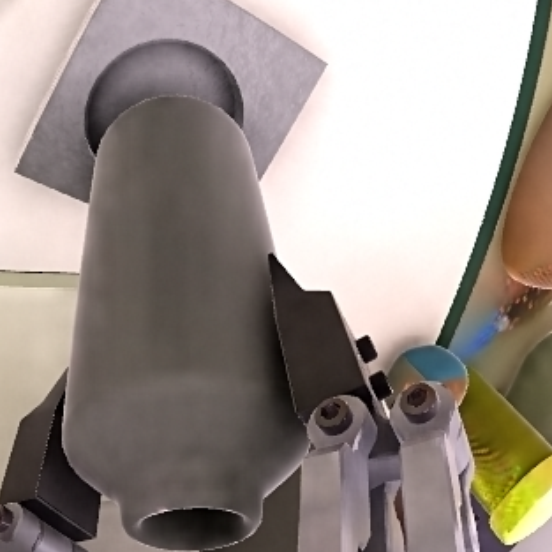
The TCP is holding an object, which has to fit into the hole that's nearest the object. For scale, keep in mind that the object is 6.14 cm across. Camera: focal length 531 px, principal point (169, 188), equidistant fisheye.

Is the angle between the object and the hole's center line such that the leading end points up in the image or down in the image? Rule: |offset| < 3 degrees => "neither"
Up
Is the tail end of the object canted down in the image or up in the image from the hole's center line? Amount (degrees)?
8.7 degrees down
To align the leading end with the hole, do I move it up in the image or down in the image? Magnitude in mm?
16.2 mm up
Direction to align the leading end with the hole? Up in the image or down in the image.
Up
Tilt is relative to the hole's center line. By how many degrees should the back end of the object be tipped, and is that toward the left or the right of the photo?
11.4°, toward the right.
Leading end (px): (173, 165)
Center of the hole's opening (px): (166, 120)
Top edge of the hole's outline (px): (166, 38)
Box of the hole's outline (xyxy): [84, 39, 243, 196]
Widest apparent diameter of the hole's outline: 163 px
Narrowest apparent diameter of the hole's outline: 153 px
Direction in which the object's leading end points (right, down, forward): [-0.02, -0.51, 0.86]
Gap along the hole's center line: 9.7 mm
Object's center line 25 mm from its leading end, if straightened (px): (189, 188)
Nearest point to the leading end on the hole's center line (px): (171, 126)
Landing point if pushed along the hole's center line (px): (168, 158)
